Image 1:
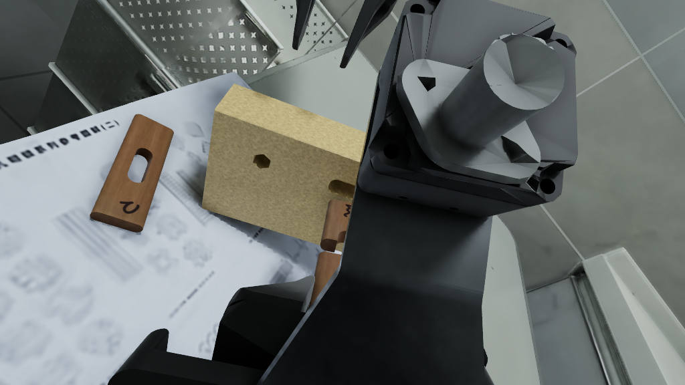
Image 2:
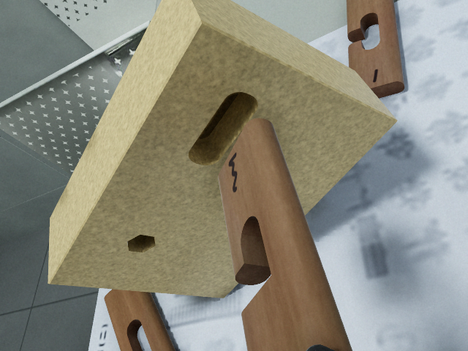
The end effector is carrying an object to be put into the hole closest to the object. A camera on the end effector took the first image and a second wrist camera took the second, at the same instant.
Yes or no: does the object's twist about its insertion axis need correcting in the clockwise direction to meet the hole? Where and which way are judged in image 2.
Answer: Yes

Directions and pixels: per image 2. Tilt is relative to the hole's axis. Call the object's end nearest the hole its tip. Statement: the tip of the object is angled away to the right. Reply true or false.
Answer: true

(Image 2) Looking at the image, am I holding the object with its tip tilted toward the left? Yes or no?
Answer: No

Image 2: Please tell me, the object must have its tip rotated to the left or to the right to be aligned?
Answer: To the left.

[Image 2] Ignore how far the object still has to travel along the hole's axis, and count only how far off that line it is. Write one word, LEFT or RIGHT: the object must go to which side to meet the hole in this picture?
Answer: LEFT

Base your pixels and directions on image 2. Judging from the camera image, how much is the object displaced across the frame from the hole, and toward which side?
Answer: 3.9 mm toward the right

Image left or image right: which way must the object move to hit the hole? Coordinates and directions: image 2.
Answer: Image left

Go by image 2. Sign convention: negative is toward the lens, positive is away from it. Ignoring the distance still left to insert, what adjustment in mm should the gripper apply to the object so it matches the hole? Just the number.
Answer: -2.5

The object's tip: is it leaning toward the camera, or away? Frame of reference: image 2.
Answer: away

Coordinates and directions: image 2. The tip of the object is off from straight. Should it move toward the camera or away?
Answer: toward
